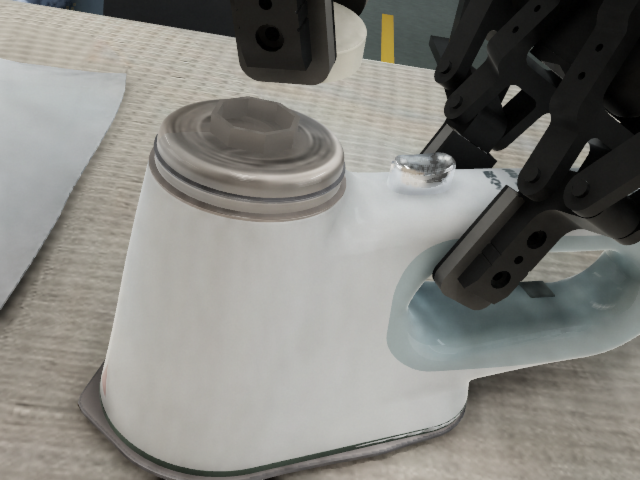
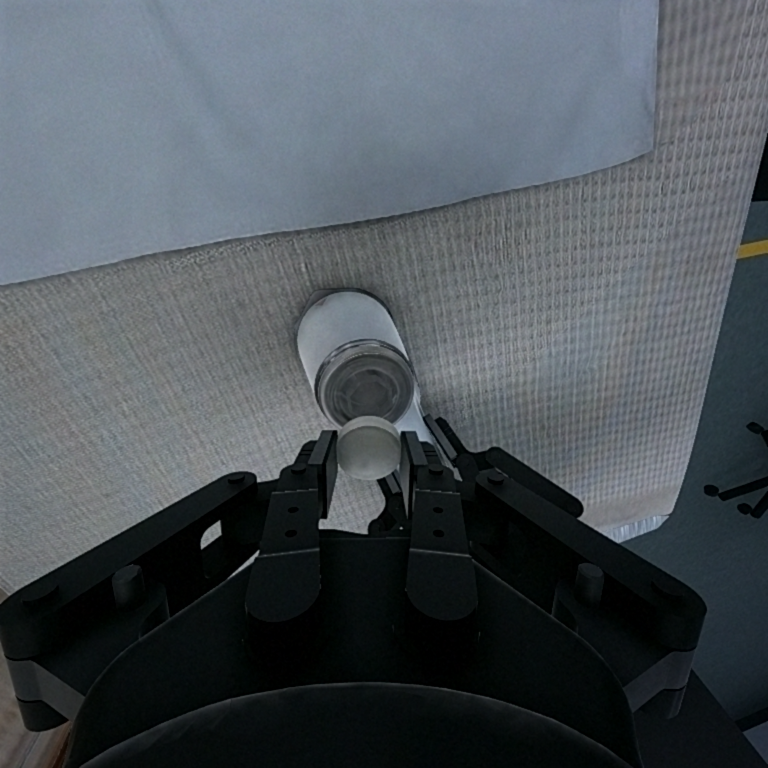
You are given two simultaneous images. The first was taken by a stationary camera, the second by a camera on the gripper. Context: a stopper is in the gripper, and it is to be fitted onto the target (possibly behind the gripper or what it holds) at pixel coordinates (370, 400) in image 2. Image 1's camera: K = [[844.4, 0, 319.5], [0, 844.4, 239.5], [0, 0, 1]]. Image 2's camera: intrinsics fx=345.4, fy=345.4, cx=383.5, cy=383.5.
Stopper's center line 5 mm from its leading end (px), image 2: (368, 450)
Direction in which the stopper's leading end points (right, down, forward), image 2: [-0.03, -0.42, 0.91]

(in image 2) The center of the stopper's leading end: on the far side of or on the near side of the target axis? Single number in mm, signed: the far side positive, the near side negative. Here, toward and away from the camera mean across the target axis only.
9

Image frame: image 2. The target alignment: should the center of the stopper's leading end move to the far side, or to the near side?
Near side
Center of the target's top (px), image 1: (256, 114)
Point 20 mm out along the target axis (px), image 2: (377, 419)
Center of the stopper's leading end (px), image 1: (303, 51)
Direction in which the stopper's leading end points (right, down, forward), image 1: [-0.13, 0.74, 0.66]
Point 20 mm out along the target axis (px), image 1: (266, 45)
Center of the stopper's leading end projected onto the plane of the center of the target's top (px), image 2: (361, 419)
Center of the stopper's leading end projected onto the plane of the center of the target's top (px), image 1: (290, 130)
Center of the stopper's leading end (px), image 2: (368, 443)

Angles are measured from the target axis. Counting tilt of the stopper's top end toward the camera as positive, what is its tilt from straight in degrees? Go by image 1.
10°

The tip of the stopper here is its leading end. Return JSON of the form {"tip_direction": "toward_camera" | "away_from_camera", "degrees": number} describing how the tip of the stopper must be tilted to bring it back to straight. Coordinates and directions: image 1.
{"tip_direction": "toward_camera", "degrees": 10}
